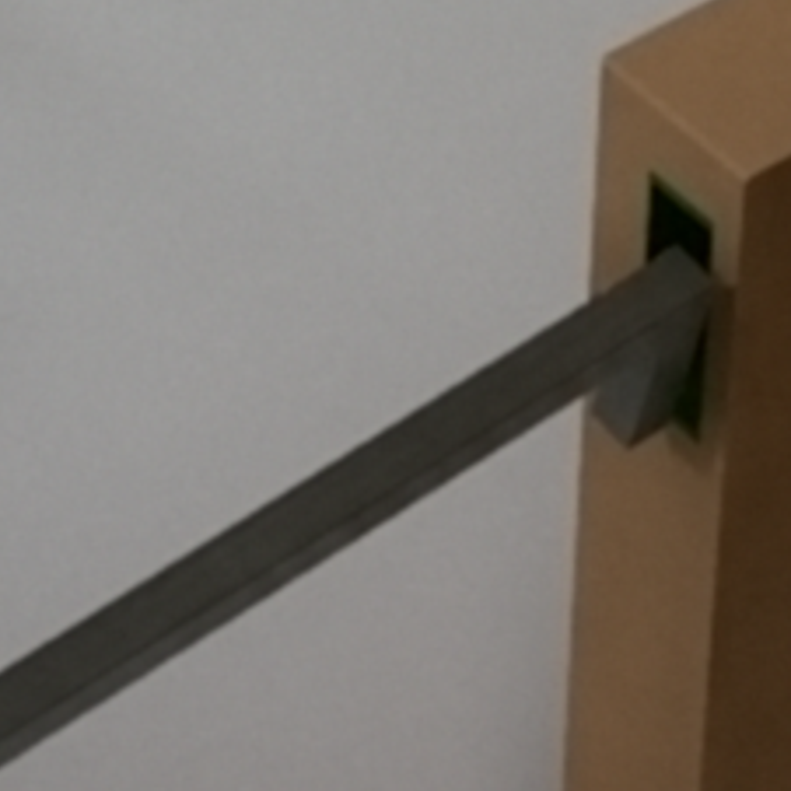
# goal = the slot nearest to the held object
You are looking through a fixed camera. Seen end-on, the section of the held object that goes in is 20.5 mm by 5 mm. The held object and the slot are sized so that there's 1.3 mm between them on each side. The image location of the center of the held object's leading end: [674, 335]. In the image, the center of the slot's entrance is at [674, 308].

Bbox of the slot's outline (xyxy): [639, 180, 711, 433]
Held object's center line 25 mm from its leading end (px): [448, 479]
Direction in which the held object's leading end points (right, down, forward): [0.75, -0.45, 0.49]
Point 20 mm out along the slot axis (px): [485, 412]
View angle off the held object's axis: 60 degrees
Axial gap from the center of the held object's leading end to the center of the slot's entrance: 1.6 mm
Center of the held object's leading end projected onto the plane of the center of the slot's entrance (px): [689, 327]
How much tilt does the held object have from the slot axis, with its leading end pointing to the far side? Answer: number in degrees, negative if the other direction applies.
+1
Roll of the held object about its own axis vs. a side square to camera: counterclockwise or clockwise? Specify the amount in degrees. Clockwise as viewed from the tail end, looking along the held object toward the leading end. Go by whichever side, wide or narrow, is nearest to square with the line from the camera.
Counterclockwise, 22 degrees
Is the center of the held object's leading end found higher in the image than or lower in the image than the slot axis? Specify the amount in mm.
Lower, 1.9 mm
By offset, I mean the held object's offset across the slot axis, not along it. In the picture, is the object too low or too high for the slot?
It's too low in the picture.
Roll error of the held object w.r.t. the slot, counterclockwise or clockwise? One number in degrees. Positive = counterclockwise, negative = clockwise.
-13
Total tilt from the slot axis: 3 degrees
